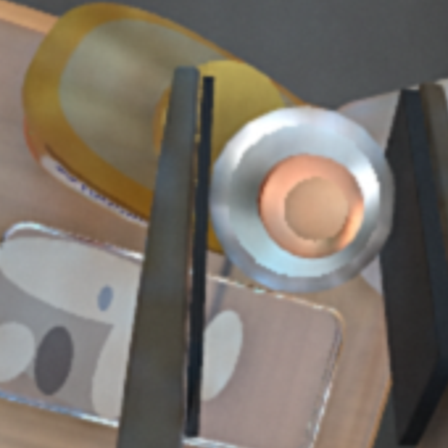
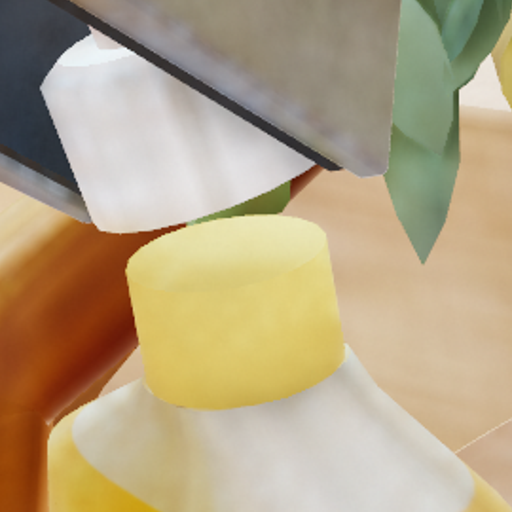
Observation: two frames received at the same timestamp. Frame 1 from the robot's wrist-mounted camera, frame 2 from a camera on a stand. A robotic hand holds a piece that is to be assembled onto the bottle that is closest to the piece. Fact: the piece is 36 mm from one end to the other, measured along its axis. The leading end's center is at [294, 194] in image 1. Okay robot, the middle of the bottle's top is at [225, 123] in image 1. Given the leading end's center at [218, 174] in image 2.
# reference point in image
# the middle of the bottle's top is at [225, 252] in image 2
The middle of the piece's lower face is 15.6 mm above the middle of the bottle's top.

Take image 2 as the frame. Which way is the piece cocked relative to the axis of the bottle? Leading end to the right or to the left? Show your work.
Leading end at [218, 174]
10 mm back along its center line: [188, 95]
If it were straight, that would be at [204, 92]
The difference has a component of 16.2 px to the left
At about 8.71 px/mm, that's 16.2 / 8.71 = 1.9 mm
Its tail end leans asin(1.9 / 10) = 11° that way, so its leading end points to the right
Answer: right
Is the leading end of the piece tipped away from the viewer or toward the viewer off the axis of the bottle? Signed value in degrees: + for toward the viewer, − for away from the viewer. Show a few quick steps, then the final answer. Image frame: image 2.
If it were straight, the piece would be seen about 72° from end-on
It's seen about 76° from end-on
Its tail end leans 76 - 72 = 4° away from the viewer, so its leading end points toward the viewer
Answer: 4
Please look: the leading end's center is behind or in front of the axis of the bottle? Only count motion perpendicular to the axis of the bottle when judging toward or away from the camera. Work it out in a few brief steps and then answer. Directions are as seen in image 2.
Image 2: leading end at [218, 174], bottle at [225, 252]
Image 1: leading end at [294, 194], bottle at [225, 123]
Let g be the gap along the axis, d the offset away from image 2's camera, and s the offset to the right in image 2
s ≈ 0.8 mm
In image 2 it looks 8.9 mm out along the axis: 0.94 g + 0.34 d = 8.9
In image 1 it looks 15.5 mm across the axis (down is positive): -0.95 d - 0.3 s = 15.5
Solving: g = 15.5 mm, d = -16.6 mm
Answer: in front
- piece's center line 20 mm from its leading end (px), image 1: [305, 201]
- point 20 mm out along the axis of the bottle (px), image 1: [249, 117]
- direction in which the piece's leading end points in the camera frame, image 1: [-0.09, -0.09, 0.99]
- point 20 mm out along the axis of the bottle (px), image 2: [198, 99]
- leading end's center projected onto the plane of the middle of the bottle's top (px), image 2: [240, 299]
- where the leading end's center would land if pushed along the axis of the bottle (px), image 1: [272, 192]
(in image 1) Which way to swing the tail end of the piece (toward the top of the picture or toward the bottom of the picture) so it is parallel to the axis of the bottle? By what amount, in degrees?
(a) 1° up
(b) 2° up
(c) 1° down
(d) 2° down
b
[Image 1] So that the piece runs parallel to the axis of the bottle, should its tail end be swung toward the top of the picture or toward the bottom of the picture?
up
